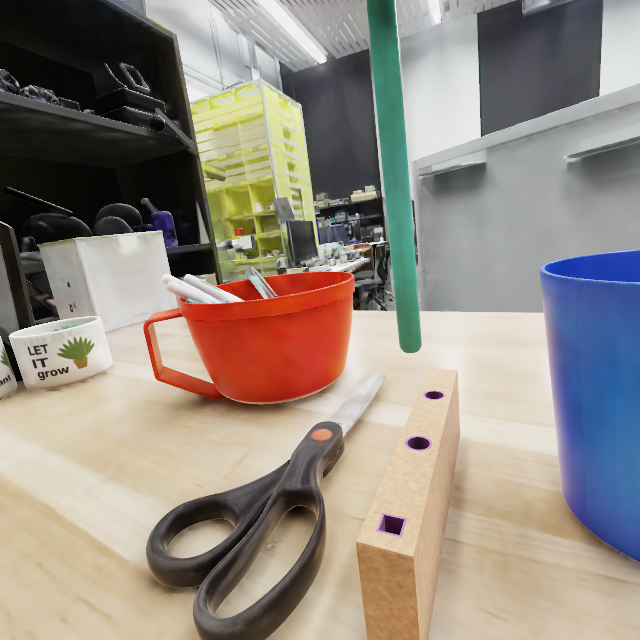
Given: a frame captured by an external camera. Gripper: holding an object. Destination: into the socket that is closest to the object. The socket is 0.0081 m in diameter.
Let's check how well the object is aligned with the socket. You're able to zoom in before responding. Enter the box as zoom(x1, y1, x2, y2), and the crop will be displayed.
zoom(240, 240, 510, 510)
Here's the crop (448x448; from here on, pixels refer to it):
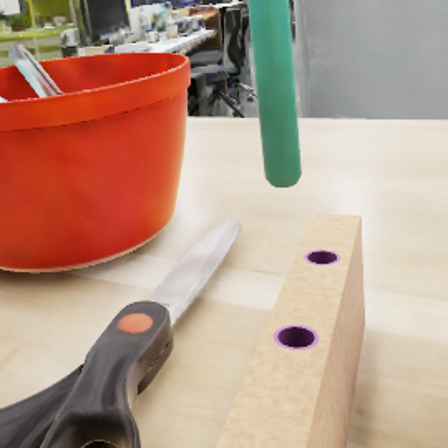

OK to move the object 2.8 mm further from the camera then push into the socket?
No. Tilt the object's rear end 4° further from the camera, pivoting on its bottom. Then make that move, and slide it straight in.

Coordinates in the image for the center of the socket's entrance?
[296, 337]

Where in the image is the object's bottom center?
[283, 182]

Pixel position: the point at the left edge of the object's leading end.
[265, 183]

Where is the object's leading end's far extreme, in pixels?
[283, 175]

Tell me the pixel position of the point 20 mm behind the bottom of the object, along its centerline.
[275, 86]

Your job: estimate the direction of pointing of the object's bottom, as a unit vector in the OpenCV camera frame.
[0.15, 0.95, 0.29]

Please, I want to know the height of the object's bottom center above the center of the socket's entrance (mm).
37.1

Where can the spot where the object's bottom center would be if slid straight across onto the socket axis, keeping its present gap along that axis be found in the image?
[285, 177]

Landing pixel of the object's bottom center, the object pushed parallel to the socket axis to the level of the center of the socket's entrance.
[294, 344]
